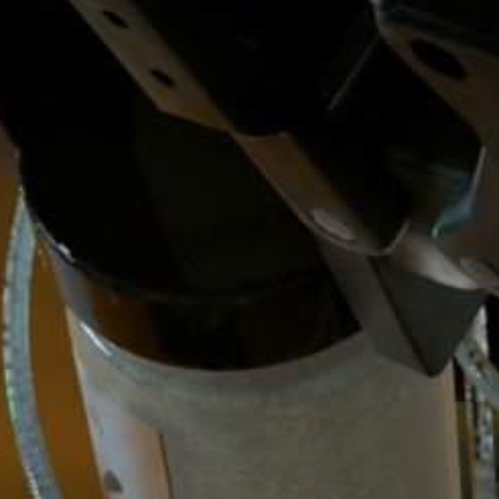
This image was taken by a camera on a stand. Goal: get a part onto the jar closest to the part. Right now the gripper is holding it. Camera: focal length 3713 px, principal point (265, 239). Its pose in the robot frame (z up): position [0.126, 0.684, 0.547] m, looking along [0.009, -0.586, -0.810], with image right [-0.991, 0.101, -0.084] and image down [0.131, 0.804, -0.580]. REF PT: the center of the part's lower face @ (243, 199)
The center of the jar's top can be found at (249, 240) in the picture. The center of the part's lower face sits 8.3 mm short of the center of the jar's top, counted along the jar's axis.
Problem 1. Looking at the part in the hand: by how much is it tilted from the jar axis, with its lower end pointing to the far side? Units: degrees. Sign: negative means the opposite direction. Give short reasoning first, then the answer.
Lower end at (243, 199)
10 mm back along its center line: (229, 142)
If it were straight, that would be at (234, 144)
The difference has a component of 2.2 px to the far side
At about 7.53 px/mm, that's 2.2 / 7.53 = 0.3 mm
Its back end leans asin(0.3 / 10) = 2° that way, so its lower end points to the near side
So: -2

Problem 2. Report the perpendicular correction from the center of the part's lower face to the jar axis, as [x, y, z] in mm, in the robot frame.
[0.0, -0.5, 0.0]

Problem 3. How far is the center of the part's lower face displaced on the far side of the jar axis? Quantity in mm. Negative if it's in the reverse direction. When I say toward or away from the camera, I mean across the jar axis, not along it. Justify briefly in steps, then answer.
Lower end at (243, 199), jar at (249, 240)
Gap along the axis ≈ 8.3 mm
Pushed straight on, it lands at (249, 244)
Its miss has a component of 3.8 px to the near side
Scale that way ≈ 7.4 px/mm
Offset = 3.8 / 7.4 = 0.5 mm
So: -0.5

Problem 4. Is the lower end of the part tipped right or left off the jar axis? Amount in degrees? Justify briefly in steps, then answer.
Lower end at (243, 199)
10 mm back along its center line: (229, 142)
If it were straight, that would be at (234, 144)
The difference has a component of 5.2 px left
At about 9.48 px/mm, that's 5.2 / 9.48 = 0.5 mm
Its back end leans asin(0.5 / 10) = 3° that way, so its lower end points right
So: 3° right

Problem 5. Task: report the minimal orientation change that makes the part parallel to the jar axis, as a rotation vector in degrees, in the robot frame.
[-2, -3, 0]

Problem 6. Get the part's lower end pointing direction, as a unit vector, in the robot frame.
[-0.06, 0.03, -1.00]
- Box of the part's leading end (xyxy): [37, 37, 451, 373]
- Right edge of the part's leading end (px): (449, 161)
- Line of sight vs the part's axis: 38°
